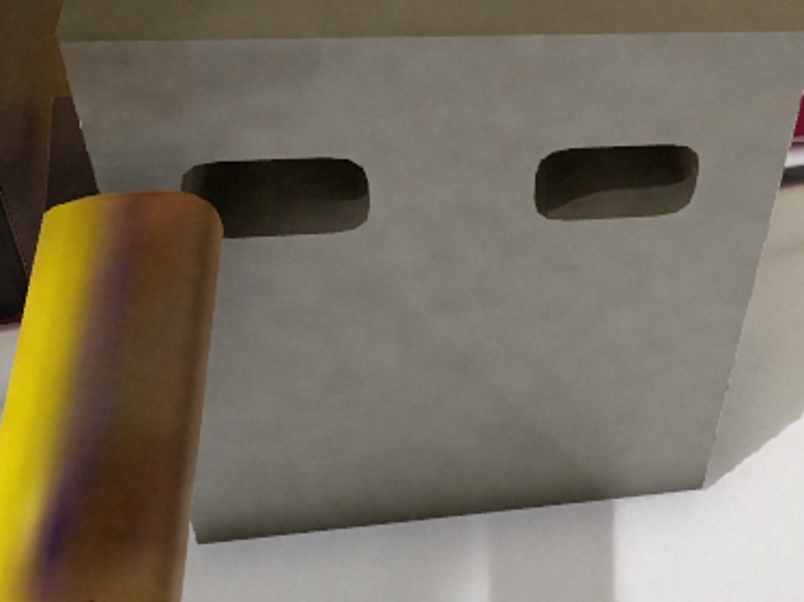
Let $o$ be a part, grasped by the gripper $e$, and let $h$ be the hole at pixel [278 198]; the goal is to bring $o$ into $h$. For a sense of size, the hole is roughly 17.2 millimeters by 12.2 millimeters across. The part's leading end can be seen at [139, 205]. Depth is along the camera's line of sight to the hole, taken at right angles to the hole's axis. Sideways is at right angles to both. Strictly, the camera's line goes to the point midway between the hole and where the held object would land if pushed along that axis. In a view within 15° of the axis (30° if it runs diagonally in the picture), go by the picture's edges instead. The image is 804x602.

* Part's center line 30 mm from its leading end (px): [84, 552]
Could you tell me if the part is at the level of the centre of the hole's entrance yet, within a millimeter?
No
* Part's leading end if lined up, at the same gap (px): [272, 254]
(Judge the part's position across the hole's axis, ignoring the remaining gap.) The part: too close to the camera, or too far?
Too close
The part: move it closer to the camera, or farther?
Farther
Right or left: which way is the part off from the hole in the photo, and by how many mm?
Left, 11.8 mm
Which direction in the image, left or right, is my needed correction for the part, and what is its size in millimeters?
Right, 11.8 mm
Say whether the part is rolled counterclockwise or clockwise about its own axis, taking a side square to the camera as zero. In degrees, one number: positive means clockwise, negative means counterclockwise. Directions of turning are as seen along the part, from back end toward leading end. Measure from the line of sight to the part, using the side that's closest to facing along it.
-16
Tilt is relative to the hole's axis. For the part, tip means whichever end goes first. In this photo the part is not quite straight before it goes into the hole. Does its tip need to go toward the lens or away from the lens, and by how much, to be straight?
Away from the lens, 8°
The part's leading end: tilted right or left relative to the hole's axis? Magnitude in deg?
Left, 1°
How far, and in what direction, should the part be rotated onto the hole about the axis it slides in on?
3 degrees clockwise
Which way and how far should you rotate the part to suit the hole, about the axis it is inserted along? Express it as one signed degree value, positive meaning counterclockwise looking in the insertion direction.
-3°
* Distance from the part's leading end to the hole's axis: 13.4 mm
